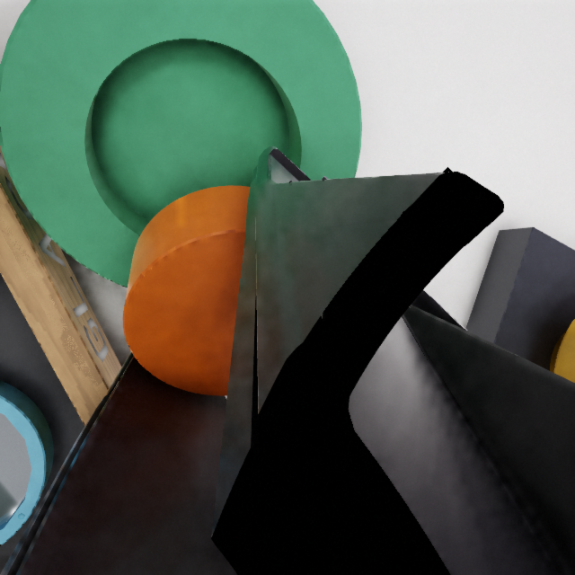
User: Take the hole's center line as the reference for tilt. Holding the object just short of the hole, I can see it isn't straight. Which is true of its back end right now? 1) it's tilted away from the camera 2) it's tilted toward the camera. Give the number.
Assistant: 1

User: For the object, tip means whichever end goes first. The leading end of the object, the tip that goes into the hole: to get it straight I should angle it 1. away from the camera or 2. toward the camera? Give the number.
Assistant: 1

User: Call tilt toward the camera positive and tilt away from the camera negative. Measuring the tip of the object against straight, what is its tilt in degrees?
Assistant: +2°

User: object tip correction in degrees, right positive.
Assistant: -4

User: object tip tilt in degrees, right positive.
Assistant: 4

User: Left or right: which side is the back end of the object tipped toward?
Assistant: Left

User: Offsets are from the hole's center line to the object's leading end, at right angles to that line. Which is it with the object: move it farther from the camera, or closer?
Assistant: Move it closer to the camera, 19.3 mm.

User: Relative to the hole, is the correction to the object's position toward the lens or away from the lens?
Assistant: Toward the lens
